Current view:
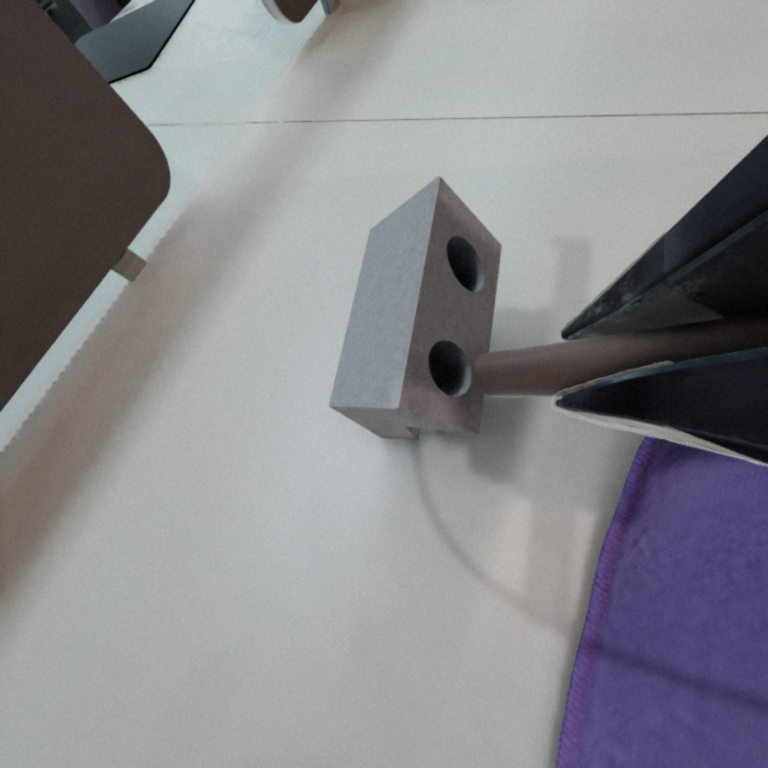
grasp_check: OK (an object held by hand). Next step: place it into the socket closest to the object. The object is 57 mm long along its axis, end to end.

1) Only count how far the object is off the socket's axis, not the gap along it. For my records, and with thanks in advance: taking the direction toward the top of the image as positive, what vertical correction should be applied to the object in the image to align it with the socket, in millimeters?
+2.8 mm

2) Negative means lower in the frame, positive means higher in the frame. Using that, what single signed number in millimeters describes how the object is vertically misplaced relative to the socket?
-2.8 mm

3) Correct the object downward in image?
No

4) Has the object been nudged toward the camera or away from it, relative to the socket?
Away from it

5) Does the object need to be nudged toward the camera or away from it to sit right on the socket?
Toward it

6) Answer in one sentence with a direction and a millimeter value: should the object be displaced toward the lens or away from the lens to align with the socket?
It should be displaced 9.1 mm toward the lens.
